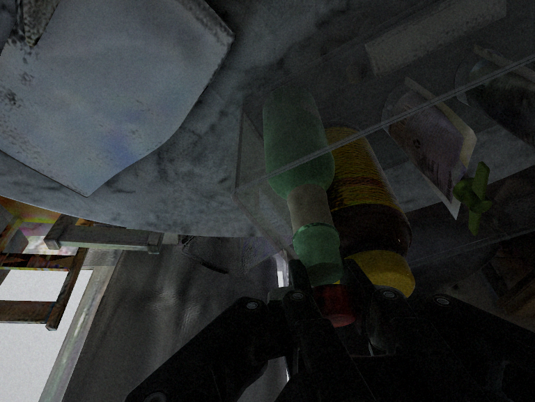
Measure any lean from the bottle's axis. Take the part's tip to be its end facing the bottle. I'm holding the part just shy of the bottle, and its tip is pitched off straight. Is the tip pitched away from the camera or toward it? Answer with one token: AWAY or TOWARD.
TOWARD
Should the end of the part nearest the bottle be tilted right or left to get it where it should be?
left
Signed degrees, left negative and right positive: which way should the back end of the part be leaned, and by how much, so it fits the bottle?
+2°
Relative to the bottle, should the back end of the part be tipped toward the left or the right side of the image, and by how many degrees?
Toward the right side, 2 degrees
